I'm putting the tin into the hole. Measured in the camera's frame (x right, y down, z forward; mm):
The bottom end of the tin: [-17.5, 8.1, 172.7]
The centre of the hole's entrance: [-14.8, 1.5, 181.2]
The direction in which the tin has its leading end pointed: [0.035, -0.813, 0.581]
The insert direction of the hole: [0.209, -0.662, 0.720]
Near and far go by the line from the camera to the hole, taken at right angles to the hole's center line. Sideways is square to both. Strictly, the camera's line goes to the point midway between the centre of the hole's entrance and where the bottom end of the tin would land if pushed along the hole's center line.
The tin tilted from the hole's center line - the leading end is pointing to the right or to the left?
Left
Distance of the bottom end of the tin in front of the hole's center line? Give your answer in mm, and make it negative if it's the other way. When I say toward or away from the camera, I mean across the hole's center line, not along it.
0.7
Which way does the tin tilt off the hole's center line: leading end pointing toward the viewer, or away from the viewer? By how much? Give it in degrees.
8.2° toward
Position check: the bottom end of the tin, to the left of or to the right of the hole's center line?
Left
